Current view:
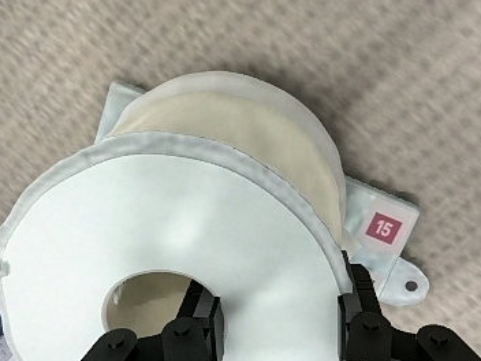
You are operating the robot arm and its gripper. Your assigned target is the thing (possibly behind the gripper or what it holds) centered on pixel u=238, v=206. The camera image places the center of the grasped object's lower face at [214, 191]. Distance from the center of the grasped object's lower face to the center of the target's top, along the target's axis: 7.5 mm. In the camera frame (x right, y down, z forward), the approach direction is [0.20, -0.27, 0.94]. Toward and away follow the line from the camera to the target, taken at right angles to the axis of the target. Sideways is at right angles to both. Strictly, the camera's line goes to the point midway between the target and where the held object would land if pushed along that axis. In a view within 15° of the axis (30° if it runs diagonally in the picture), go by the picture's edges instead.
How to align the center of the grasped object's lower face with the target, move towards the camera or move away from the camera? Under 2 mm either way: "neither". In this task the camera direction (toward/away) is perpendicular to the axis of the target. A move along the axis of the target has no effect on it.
Away

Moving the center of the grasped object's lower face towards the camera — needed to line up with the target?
No

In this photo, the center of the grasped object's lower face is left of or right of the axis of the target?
Left

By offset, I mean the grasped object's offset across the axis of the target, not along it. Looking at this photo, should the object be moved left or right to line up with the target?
It should be moved right.

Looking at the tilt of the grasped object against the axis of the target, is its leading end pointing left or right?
Left

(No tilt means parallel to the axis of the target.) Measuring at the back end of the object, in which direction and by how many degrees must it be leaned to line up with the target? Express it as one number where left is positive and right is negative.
+4°

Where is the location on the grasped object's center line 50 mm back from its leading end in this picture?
[189, 242]

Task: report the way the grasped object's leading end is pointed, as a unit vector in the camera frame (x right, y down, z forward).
[0.13, -0.29, 0.95]

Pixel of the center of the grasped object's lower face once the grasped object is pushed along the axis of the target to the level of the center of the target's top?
[218, 185]

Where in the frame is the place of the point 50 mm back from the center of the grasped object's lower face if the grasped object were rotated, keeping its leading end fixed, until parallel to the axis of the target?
[182, 239]
